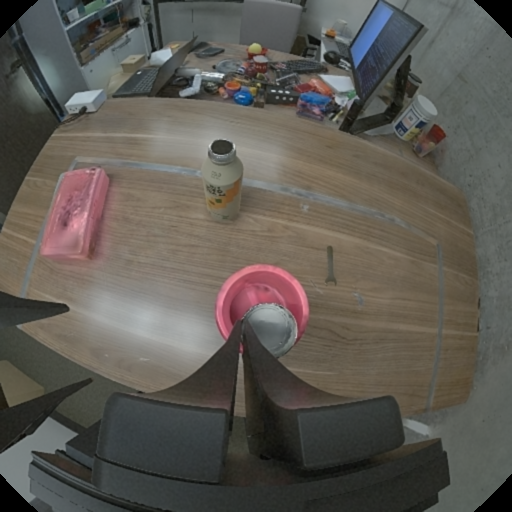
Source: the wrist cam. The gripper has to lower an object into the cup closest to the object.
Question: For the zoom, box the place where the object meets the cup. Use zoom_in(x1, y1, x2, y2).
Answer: zoom_in(160, 240, 330, 410)
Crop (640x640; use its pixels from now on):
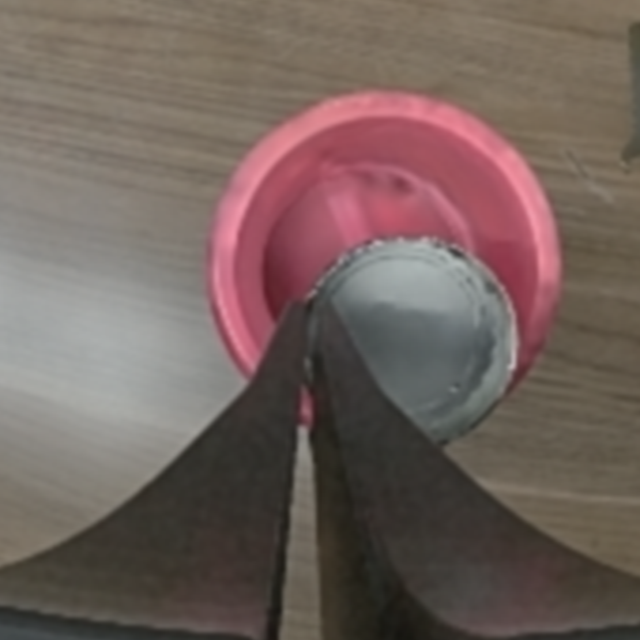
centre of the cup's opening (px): (390, 266)
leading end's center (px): (398, 334)
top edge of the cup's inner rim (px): (389, 115)
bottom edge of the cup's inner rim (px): (390, 419)
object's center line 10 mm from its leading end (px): (406, 342)
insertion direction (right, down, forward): [-0.11, 0.27, 0.96]
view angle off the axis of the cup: 8 deg
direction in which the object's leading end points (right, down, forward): [-0.09, 0.16, 0.98]
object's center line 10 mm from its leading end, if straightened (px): (407, 336)
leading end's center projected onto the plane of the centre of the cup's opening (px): (393, 332)
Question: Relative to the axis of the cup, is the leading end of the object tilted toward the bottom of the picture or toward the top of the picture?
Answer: up
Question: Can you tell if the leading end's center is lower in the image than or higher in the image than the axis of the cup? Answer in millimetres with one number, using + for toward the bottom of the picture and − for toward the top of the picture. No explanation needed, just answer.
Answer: 12.9
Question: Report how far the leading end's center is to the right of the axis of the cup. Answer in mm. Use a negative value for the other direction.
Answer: 0.6
